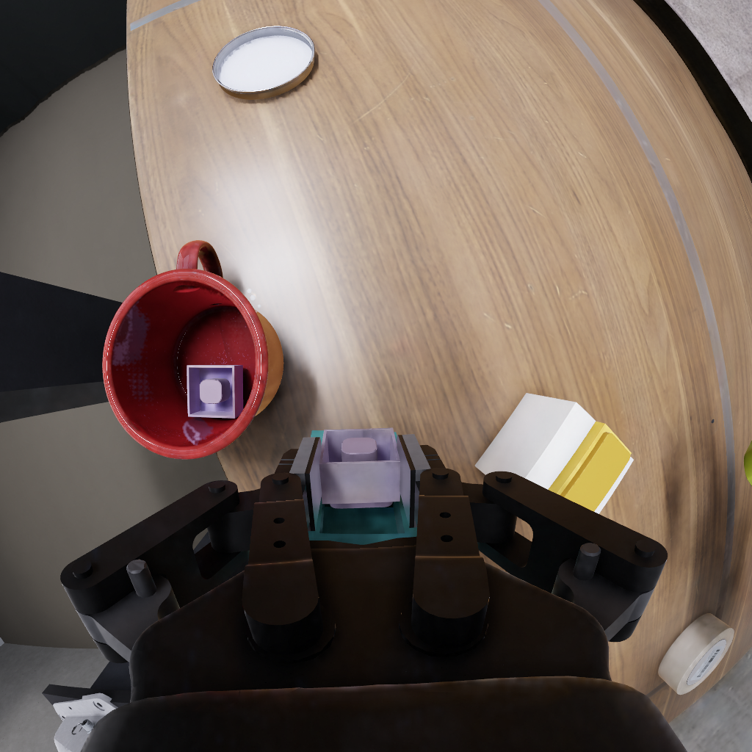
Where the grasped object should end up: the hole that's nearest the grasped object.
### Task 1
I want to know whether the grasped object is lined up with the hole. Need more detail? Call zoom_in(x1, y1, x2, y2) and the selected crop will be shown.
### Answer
zoom_in(280, 410, 430, 560)
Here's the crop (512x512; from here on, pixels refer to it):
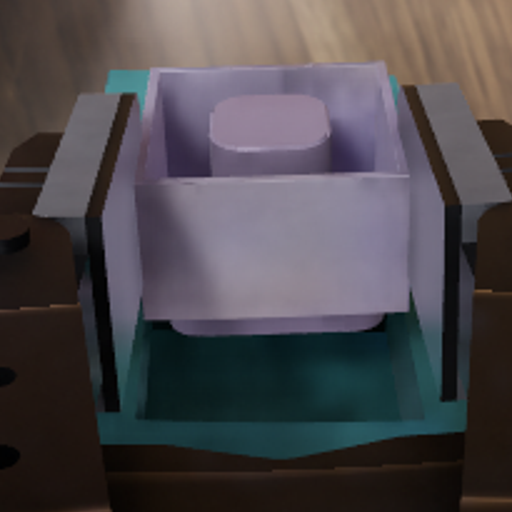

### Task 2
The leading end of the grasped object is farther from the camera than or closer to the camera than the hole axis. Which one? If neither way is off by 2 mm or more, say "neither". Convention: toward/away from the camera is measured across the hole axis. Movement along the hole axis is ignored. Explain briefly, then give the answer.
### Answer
Leading end at x=275, y=276, hole at x=276, y=333
Gap along the axis ≈ 7.6 mm
Pushed straight in, it lands at x=273, y=320
Its miss has a component of 12.0 px farther from the camera
Scale that way ≈ 4.57 px/mm
Offset = 12.0 / 4.57 = 2.6 mm
=> Farther

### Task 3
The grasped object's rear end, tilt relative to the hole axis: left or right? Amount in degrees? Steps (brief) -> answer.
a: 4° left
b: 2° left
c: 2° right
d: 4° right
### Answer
Leading end at x=275, y=276
20 mm back along its center line: x=270, y=144
If it were straight, that would be at x=280, y=148
The difference has a component of 10.4 px left
At about 8.01 px/mm, that's 10.4 / 8.01 = 1.3 mm
Its rear end leans asin(1.3 / 20) = 4° that way, so its leading end points right
=> a
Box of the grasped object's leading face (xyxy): [169, 220, 385, 338]
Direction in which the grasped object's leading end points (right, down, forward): [0.01, 0.96, 0.29]
